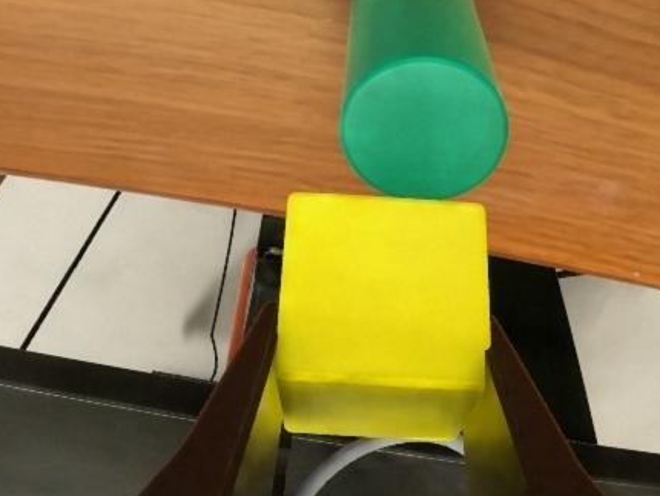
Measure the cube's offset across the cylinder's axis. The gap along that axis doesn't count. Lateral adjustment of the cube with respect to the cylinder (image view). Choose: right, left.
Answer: Right

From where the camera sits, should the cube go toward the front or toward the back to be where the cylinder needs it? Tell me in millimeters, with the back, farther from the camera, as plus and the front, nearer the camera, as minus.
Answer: -9.4 mm

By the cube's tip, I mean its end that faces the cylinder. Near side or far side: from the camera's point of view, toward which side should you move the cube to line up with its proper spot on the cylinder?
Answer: Near side

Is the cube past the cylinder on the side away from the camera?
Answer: Yes

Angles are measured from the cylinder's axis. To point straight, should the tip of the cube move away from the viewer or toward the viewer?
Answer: away

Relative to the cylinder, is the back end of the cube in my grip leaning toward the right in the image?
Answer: No
